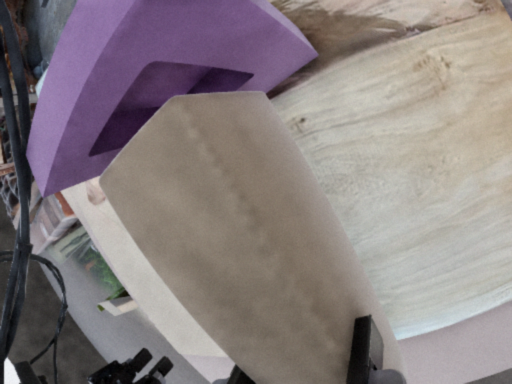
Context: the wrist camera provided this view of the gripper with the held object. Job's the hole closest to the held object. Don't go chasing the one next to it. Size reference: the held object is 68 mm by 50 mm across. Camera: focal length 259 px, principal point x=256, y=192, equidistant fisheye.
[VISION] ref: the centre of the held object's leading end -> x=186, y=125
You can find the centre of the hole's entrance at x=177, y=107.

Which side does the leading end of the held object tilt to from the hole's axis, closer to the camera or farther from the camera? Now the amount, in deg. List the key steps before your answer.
If it were straight, the held object would be seen about 73° from end-on
It's seen about 77° from end-on
Its back end leans 77 - 73 = 4° farther from the camera, so its leading end points closer to the camera
=> 4° closer
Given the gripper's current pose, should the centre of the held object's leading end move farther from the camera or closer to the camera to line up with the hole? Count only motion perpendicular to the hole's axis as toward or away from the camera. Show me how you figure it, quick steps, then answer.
Leading end at x=186, y=125, hole at x=177, y=107
Gap along the axis ≈ 9.8 mm
Pushed straight in, it lands at x=174, y=106
Its miss has a component of 2.5 px closer to the camera
Scale that way ≈ 0.87 px/mm
Offset = 2.5 / 0.87 = 2.9 mm
=> farther
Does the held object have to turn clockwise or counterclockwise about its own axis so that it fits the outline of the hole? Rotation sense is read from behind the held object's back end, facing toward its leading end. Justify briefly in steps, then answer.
Across its leading end, its midline runs from x=152, y=155 to x=231, y=89
Matched to the hole, that would run from x=154, y=154 to x=230, y=89
So it's rolled about 2° clockwise
=> counterclockwise
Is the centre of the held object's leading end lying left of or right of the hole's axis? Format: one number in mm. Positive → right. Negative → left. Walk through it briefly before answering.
Leading end at x=186, y=125, hole at x=177, y=107
Gap along the axis ≈ 9.8 mm
Pushed straight in, it lands at x=174, y=106
Its miss has a component of 1.5 px left
Scale that way ≈ 2.43 px/mm
Offset = 1.5 / 2.43 = 0.6 mm
=> -0.6
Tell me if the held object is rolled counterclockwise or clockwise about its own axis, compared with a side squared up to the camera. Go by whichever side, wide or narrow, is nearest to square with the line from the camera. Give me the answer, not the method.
counterclockwise
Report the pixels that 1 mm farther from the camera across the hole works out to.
0.8
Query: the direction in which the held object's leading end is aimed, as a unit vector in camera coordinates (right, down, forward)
[-0.53, -0.84, -0.14]
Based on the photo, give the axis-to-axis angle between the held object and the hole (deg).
4
